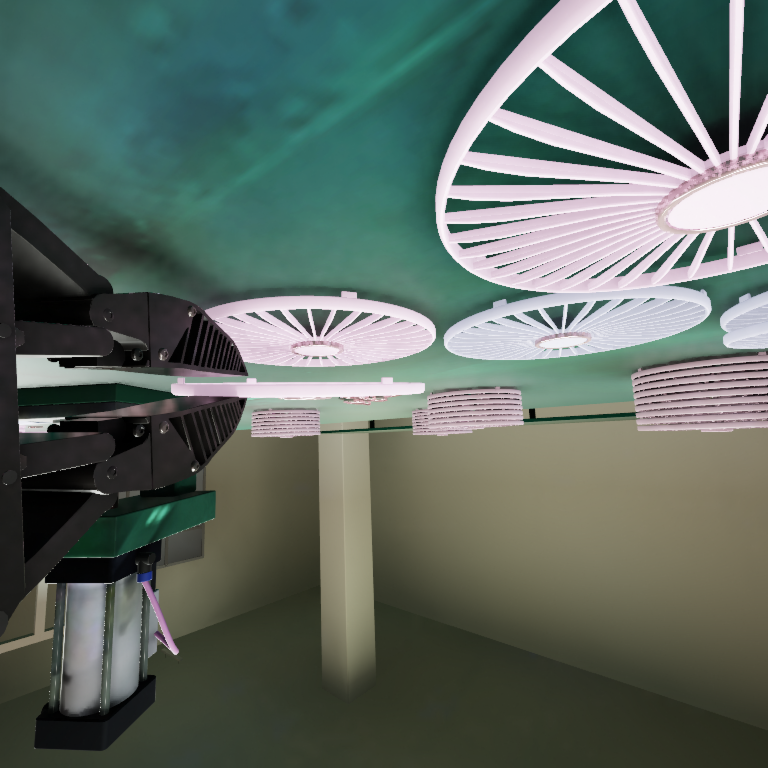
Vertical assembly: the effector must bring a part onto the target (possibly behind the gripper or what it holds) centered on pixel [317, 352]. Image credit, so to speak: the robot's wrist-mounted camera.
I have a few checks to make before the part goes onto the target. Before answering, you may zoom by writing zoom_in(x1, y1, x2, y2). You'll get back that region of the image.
zoom_in(90, 220, 450, 580)
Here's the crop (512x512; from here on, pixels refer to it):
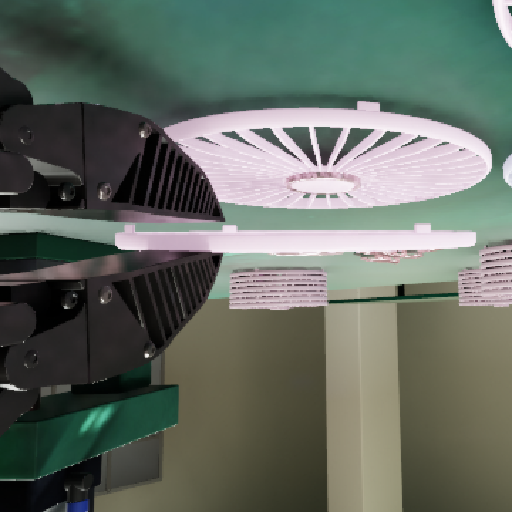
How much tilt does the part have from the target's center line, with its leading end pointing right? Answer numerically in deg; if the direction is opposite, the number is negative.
1
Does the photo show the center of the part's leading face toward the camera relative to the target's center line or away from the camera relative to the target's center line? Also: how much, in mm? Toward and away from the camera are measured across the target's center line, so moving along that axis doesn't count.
Unclear from this view: probably between 7 mm toward and 5 mm away. A closer look or another angle would help.
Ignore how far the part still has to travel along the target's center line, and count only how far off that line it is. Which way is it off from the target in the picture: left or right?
Left
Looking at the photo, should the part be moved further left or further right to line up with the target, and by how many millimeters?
Further right, 7 mm
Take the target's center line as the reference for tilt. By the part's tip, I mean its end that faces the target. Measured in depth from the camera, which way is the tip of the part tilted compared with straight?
Toward the camera
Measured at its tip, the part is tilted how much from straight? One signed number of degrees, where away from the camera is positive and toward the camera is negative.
-8°
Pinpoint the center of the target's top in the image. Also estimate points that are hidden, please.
(322, 187)
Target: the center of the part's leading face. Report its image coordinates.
(306, 224)
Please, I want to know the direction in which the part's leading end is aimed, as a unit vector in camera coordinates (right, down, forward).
[0.00, -1.00, -0.01]
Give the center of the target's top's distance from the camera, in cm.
24.5 cm
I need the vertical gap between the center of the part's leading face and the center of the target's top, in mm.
15 mm
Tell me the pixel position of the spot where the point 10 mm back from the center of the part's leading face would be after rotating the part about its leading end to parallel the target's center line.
(306, 248)
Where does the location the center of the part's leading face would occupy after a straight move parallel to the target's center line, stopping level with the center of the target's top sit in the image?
(305, 188)
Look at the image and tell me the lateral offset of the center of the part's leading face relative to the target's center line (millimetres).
7 mm
